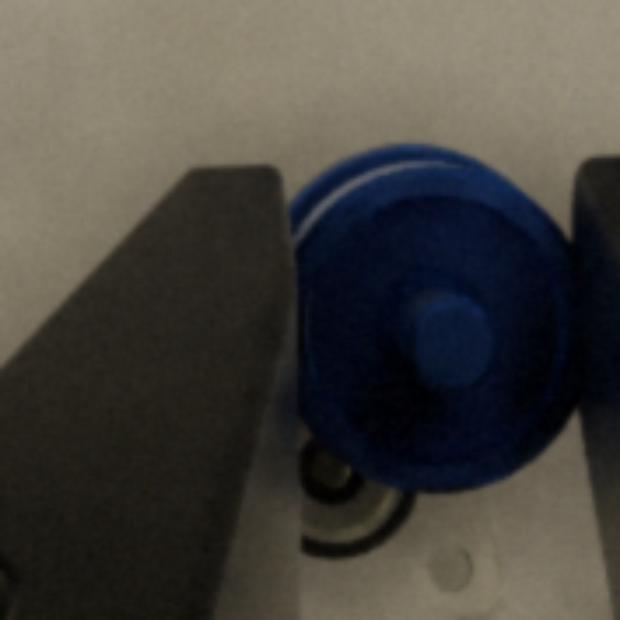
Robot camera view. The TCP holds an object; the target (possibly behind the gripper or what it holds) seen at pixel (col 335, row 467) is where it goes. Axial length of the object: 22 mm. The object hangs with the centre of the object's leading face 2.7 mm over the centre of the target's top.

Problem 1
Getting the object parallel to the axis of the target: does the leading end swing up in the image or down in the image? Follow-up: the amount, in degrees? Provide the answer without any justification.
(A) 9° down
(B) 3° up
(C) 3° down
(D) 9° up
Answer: A
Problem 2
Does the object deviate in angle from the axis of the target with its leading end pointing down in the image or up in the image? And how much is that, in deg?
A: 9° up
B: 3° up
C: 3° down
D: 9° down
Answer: A
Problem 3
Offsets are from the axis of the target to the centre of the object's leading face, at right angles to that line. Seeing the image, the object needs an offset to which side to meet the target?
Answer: The left
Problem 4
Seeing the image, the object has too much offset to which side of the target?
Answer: The right
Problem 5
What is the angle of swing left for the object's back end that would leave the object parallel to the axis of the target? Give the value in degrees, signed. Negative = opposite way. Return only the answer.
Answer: -1
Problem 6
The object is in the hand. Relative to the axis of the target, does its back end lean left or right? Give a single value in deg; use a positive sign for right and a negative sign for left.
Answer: -1
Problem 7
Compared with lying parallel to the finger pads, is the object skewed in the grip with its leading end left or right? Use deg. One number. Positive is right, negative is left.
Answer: 0
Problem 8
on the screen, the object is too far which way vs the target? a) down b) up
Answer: b
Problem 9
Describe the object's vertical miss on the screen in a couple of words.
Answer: Too far up
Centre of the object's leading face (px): [407, 298]
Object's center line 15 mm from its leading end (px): [436, 329]
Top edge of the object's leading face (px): [407, 142]
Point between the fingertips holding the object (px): [404, 279]
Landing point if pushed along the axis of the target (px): [402, 302]
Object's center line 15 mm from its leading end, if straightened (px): [442, 273]
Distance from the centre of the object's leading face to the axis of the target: 8.4 mm
